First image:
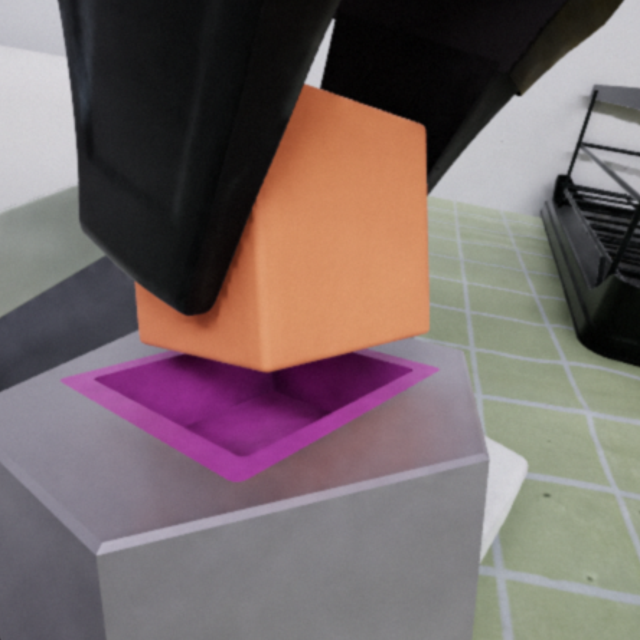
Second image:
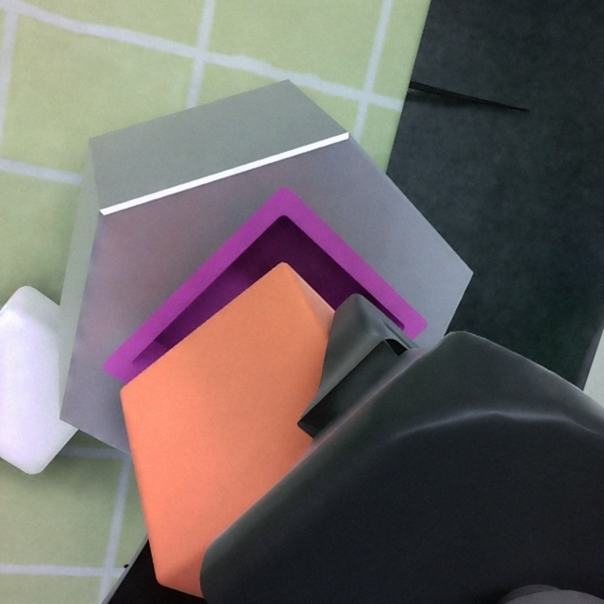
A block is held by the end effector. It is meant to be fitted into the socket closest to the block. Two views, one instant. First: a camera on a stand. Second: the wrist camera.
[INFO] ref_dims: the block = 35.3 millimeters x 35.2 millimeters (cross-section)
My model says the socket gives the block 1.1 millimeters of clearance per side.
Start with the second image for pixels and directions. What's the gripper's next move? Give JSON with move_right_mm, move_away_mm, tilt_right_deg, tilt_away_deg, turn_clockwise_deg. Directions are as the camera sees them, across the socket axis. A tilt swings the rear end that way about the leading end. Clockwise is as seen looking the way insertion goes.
{"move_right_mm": 4.7, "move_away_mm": 0.0, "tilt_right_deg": 1, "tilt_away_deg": -8, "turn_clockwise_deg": -4}
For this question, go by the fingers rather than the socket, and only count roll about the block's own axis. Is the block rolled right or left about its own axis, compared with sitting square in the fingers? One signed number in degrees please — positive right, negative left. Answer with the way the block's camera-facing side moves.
10
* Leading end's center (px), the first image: (289, 339)
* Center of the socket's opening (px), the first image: (262, 373)
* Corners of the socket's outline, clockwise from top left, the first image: (91, 378), (272, 330), (415, 369), (243, 459)
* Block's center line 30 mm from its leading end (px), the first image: (280, 160)
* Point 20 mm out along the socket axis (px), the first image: (259, 256)
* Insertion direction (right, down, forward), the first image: [-0.04, 0.97, 0.23]
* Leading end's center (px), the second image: (260, 372)
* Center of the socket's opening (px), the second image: (276, 344)
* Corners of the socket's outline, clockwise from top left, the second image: (129, 363), (282, 212), (407, 327), (271, 450)
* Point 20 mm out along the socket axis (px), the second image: (309, 414)
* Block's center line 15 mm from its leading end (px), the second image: (286, 436)
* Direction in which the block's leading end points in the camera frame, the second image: [-0.32, -0.61, 0.72]
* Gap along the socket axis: 5.5 mm
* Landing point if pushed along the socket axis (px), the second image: (253, 355)
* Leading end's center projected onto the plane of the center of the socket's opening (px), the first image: (289, 369)
